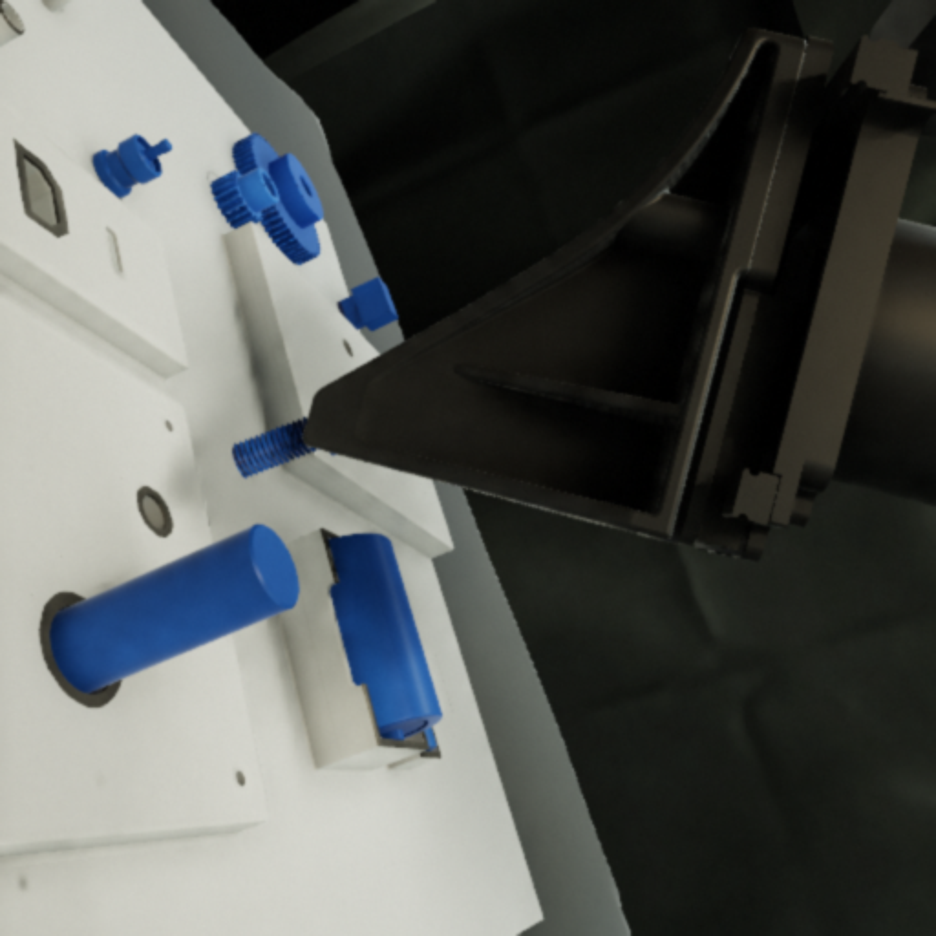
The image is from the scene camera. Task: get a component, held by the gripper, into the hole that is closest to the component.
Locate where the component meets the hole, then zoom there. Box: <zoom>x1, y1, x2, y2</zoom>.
<zoom>60, 370, 320, 630</zoom>
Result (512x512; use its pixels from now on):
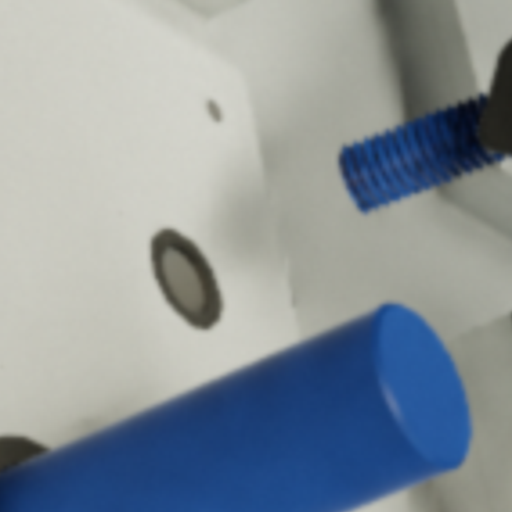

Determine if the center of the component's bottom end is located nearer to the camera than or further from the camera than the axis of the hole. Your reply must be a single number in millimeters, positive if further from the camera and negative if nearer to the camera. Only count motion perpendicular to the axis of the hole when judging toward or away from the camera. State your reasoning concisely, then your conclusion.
Leading end at (353, 180), hole at (187, 279)
Gap along the axis ≈ 23.7 mm
Pushed straight in, it lands at (179, 259)
Its miss has a component of 2.0 px further from the camera
Scale that way ≈ 4.26 px/mm
Offset = 2.0 / 4.26 = 0.5 mm
So: 0.5

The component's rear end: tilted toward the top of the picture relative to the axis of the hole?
No

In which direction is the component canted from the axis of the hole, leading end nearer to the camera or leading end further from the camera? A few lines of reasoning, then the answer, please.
Leading end at (353, 180)
10 mm back along its center line: (434, 149)
If it were straight, that would be at (428, 146)
The difference has a component of 4.4 px further from the camera
At about 3.08 px/mm, that's 4.4 / 3.08 = 1.4 mm
Its rear end leans asin(1.4 / 10) = 8° that way, so its leading end points nearer to the camera
So: Nearer

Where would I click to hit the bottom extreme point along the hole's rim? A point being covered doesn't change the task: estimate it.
(204, 313)

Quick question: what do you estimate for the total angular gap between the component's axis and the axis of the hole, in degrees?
9°
